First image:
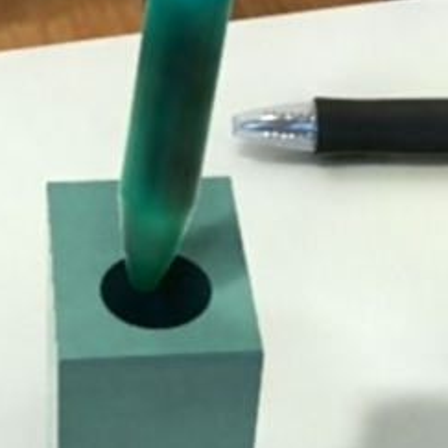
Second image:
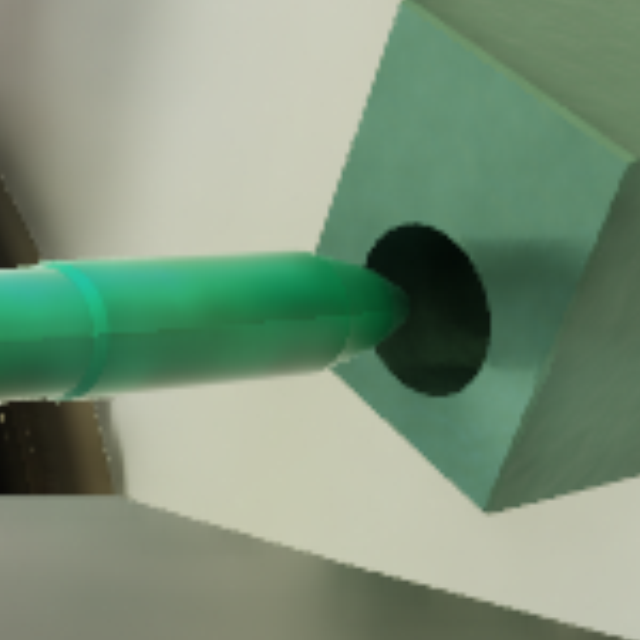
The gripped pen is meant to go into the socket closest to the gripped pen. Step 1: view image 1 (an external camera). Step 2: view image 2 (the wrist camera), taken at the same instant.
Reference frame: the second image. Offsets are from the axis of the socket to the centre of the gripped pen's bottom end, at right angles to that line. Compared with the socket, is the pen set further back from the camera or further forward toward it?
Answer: Further back

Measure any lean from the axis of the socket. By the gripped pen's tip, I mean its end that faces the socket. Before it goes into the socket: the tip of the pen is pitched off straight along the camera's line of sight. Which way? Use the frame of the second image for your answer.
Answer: Away from the lens

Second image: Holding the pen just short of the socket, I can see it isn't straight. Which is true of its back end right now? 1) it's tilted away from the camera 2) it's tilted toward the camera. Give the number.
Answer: 2

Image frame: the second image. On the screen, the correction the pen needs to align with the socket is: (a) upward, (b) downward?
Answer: (b) downward

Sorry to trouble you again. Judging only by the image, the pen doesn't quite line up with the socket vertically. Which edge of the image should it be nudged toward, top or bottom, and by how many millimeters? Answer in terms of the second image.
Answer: Bottom, 1 mm

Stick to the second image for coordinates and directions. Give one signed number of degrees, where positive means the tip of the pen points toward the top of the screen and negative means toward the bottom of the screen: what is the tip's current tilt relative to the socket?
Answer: -3.6
